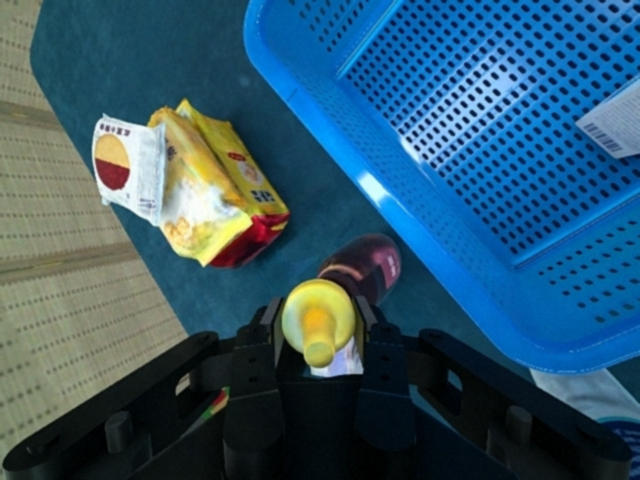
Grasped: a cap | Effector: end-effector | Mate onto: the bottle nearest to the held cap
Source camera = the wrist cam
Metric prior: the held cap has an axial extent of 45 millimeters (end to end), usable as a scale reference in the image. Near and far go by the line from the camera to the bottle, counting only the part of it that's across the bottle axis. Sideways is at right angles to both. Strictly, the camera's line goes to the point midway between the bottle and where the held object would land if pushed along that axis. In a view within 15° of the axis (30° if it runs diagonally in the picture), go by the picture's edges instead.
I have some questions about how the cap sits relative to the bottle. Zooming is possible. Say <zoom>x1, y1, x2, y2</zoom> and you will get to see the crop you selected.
<zoom>200, 210, 400, 410</zoom>
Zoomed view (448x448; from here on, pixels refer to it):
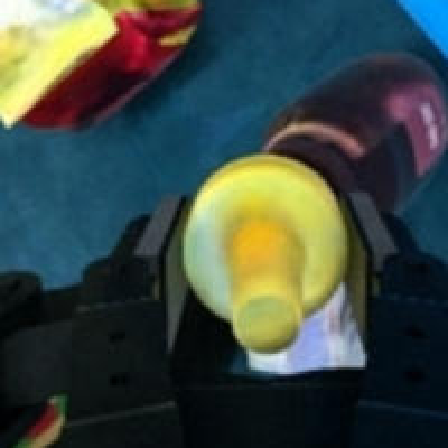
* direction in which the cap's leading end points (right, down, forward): [-0.01, -0.14, 0.99]

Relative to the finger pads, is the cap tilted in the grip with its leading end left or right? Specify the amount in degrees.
0°
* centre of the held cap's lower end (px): (265, 228)
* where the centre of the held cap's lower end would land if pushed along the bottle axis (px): (291, 204)
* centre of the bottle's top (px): (292, 204)

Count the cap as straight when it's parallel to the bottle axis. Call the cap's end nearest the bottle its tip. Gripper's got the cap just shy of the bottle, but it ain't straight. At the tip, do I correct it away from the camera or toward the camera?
Toward
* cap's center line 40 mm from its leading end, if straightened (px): (181, 304)
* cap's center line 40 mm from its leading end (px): (267, 312)
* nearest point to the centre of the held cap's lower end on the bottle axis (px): (266, 228)
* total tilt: 26°
